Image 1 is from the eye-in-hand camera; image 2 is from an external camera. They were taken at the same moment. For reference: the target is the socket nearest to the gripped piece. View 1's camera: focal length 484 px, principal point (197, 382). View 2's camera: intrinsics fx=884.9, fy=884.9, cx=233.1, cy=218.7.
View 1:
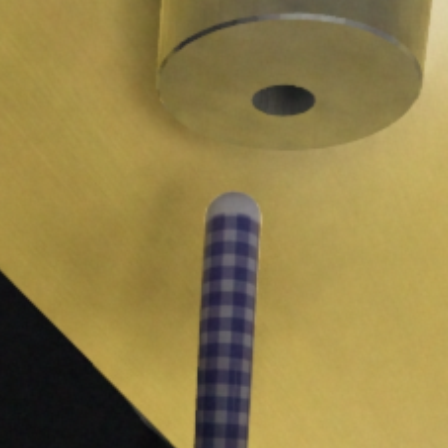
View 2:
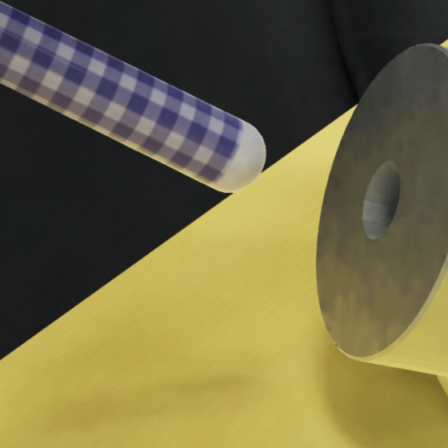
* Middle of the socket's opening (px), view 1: (283, 101)
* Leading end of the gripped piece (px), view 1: (234, 195)
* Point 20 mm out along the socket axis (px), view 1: (275, 191)
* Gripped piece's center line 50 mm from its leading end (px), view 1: (222, 403)
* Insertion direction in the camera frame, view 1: [0.08, -0.99, -0.09]
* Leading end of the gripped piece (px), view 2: (259, 170)
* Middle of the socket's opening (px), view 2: (380, 200)
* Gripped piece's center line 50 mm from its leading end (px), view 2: (9, 43)
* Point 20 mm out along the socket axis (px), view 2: (279, 176)
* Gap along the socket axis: 21 mm
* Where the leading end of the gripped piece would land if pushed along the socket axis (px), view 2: (360, 194)
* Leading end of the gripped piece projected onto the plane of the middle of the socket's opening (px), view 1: (241, 103)
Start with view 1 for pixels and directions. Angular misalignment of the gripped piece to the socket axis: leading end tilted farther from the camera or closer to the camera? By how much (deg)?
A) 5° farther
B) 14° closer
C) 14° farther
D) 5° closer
C
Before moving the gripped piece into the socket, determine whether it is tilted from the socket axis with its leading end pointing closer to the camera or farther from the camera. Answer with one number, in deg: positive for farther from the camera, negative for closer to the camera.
14
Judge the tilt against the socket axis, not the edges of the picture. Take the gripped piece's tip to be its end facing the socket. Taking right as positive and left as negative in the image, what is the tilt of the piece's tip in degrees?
-2°
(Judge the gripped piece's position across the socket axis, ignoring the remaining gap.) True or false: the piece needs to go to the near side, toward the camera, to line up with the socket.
True
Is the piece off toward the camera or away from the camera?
away from the camera
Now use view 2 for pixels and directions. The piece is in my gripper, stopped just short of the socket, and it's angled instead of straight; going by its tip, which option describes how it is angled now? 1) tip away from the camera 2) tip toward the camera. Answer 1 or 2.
1
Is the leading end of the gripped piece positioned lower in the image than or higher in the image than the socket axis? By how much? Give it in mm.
0 mm
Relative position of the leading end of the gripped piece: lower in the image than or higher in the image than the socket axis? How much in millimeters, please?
0 mm
